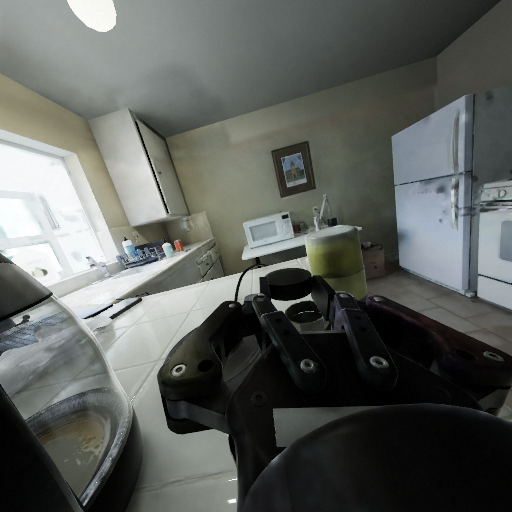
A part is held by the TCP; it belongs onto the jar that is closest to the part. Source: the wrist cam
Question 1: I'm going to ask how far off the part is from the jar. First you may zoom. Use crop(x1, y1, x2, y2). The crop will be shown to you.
crop(260, 240, 370, 350)
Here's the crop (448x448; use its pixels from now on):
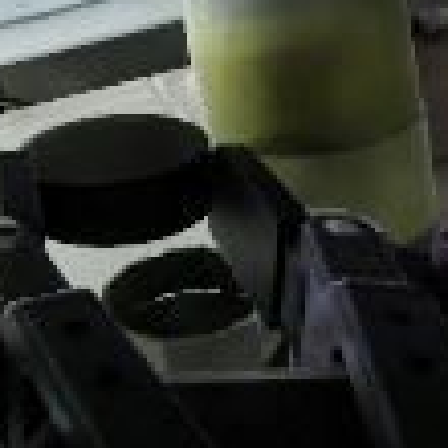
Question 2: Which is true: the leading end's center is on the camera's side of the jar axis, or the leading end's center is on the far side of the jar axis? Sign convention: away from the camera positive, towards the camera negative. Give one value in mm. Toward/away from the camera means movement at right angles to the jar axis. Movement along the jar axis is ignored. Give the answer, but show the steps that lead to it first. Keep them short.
Leading end at (115, 202), jar at (184, 289)
Gap along the axis ≈ 20.1 mm
Pushed straight on, it lands at (133, 279)
Its miss has a component of 19.0 px away from the camera
Scale that way ≈ 2.36 px/mm
Offset = 19.0 / 2.36 = 8.1 mm
Final answer: 8.1
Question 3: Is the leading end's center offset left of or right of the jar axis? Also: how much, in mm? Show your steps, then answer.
Leading end at (115, 202), jar at (184, 289)
Gap along the axis ≈ 20.1 mm
Pushed straight on, it lands at (133, 279)
Its miss has a component of 47.2 px left
Scale that way ≈ 4.4 px/mm
Offset = 47.2 / 4.4 = 10.7 mm
Final answer: 10.7 mm left
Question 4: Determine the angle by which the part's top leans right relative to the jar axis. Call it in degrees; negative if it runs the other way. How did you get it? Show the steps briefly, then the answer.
Leading end at (115, 202)
10 mm back along its center line: (110, 162)
If it were straight, that would be at (106, 163)
The difference has a component of 3.8 px right
At about 4.42 px/mm, that's 3.8 / 4.42 = 0.9 mm
Its top leans asin(0.9 / 10) = 5° that way, so its leading end points left
Final answer: 5
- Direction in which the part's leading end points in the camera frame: [0.17, 0.96, 0.24]
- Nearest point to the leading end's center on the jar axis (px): (166, 209)
